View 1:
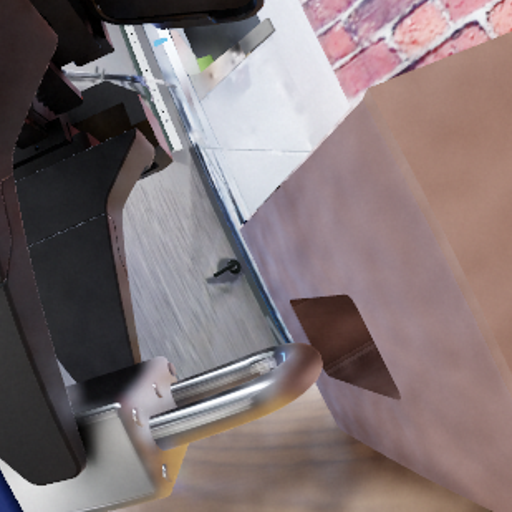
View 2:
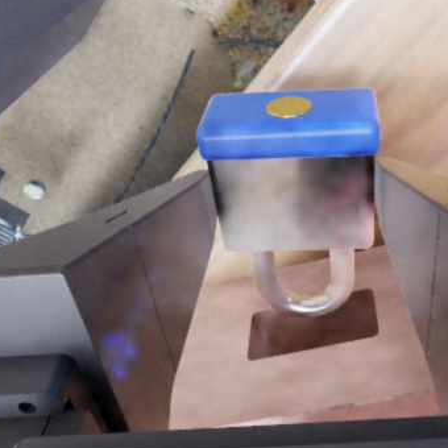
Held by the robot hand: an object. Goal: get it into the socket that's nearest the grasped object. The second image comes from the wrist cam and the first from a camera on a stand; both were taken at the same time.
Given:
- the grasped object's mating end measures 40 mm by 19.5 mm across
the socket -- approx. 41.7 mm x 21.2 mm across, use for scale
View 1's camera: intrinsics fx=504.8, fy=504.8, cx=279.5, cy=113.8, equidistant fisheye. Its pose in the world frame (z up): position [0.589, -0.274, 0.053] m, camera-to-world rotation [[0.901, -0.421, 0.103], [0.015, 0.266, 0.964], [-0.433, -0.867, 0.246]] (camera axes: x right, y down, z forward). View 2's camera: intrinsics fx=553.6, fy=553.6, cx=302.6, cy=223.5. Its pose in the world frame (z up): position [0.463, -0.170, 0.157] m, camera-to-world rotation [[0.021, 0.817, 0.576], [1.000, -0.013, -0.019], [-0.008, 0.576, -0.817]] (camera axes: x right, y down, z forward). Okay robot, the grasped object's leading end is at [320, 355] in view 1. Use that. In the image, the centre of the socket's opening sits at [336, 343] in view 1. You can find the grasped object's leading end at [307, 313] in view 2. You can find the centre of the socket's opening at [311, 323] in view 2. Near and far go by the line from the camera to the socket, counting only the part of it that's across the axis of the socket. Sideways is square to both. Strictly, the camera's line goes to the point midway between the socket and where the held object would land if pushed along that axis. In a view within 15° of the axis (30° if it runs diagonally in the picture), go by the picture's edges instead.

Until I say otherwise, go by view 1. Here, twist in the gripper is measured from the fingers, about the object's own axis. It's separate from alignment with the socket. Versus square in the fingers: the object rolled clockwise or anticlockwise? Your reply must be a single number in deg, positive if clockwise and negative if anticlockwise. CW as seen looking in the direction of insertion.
+3.6
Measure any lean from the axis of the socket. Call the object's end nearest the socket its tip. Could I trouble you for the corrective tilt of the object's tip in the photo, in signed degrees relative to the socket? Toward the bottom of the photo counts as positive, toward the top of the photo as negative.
-4.9°
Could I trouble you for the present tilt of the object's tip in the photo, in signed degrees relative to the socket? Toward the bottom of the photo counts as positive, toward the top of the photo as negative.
+4.9°
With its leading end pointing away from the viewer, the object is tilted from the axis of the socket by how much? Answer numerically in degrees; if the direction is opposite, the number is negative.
-11.9
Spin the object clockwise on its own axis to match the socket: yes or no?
No
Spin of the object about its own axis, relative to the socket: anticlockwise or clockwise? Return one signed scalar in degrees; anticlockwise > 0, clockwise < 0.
-2.7
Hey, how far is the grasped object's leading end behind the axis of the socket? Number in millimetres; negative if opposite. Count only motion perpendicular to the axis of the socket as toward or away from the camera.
-0.1
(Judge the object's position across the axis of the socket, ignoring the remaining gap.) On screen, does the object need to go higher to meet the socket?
Yes
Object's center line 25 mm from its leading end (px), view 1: [204, 401]
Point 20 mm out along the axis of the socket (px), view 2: [292, 277]
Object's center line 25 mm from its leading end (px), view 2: [301, 253]
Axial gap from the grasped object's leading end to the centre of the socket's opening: 4.0 mm
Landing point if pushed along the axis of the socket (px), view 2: [310, 322]
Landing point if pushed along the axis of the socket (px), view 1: [337, 345]
